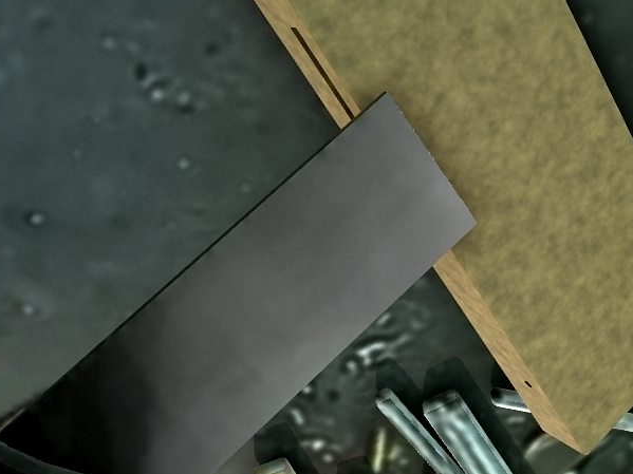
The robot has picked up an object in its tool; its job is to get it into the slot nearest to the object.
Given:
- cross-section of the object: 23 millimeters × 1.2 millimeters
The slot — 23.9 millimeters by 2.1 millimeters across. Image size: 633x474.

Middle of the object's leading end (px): (432, 159)
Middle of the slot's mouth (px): (336, 94)
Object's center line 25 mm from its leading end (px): (294, 285)
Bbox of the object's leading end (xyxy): [383, 90, 478, 223]
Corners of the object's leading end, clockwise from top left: (383, 90), (387, 91), (478, 223), (473, 222)
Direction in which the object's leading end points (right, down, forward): [0.73, -0.66, 0.18]
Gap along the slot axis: 1 mm
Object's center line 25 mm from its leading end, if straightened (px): (295, 285)
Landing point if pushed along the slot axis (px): (436, 155)
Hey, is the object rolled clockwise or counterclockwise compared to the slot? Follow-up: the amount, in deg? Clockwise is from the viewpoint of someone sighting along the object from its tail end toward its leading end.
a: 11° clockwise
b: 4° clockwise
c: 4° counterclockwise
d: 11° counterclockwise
c
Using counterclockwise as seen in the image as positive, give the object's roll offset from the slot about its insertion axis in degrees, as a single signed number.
4
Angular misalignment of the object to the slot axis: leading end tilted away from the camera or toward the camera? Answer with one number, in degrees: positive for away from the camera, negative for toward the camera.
-2
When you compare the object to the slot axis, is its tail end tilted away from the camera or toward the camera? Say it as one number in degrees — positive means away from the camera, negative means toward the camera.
+2
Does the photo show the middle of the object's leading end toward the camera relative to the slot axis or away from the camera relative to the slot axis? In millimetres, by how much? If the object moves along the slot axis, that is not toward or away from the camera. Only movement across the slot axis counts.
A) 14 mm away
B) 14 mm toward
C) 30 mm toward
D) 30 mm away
B
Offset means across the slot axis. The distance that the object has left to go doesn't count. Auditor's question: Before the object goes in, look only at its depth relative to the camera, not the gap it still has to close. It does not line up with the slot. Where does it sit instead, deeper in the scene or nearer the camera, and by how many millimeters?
Nearer the camera, 14 mm
